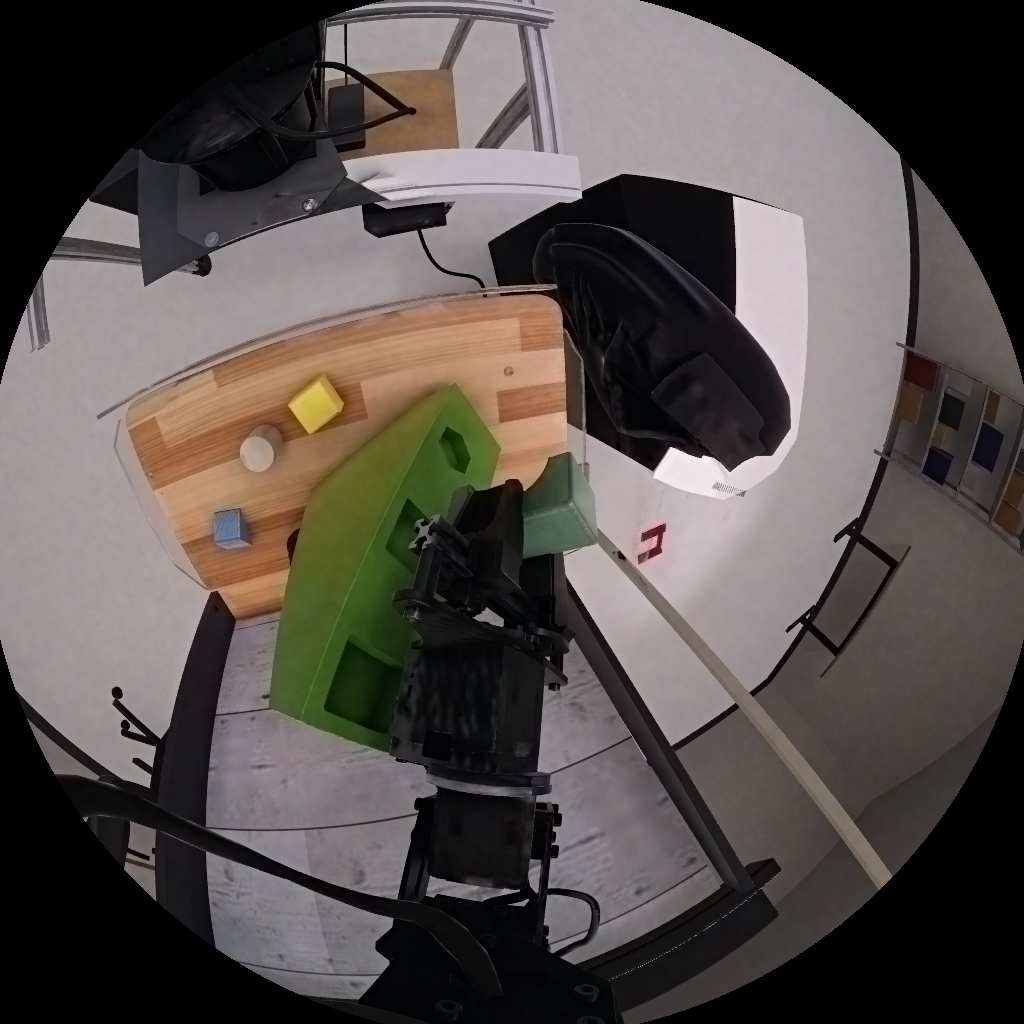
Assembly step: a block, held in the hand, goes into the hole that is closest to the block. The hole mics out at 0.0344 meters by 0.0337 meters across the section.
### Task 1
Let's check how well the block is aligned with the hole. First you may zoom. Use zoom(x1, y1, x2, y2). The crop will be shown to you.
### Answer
zoom(360, 440, 650, 730)
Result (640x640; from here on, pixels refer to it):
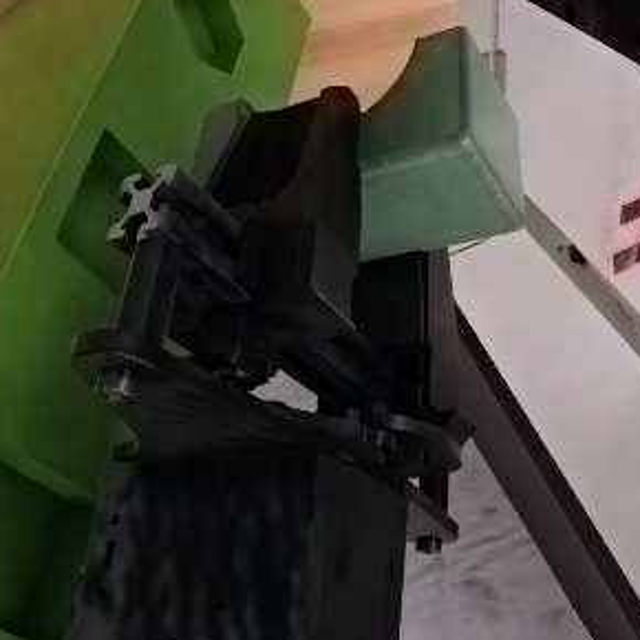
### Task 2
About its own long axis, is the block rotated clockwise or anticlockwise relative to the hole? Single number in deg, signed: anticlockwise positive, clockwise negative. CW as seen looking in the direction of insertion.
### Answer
+5
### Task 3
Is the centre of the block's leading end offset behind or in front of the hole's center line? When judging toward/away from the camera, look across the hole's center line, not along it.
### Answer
behind
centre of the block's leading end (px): (229, 199)
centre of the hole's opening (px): (128, 226)
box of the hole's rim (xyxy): [53, 125, 190, 327]
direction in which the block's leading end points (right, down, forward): [-0.87, 0.25, 0.43]
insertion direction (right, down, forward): [-0.86, 0.24, 0.44]
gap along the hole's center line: 26 mm
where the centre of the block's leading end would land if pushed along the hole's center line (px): (141, 222)
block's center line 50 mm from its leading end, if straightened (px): (440, 142)
